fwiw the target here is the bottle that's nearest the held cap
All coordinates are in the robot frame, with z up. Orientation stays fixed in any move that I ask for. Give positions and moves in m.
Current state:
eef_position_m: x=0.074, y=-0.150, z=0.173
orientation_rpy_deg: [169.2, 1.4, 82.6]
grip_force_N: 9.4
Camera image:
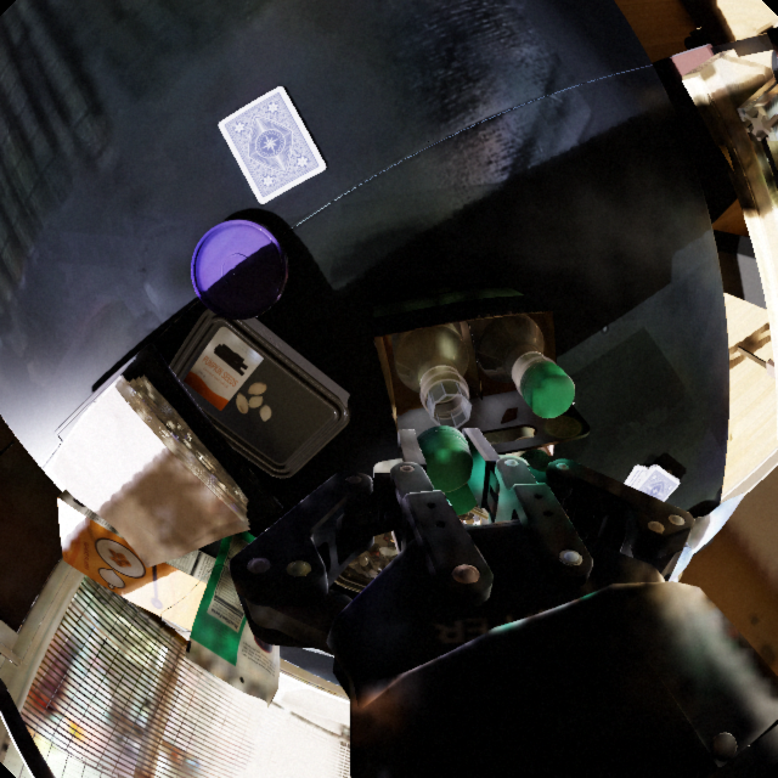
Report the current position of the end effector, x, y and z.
x=0.074, y=-0.150, z=0.173
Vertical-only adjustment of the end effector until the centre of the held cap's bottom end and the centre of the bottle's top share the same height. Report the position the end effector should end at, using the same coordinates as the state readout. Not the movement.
x=0.074, y=-0.150, z=0.159
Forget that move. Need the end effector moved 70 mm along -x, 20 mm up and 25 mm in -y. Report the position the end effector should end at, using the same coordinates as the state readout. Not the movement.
x=0.004, y=-0.175, z=0.193
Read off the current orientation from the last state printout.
[169.2, 1.4, 82.6]
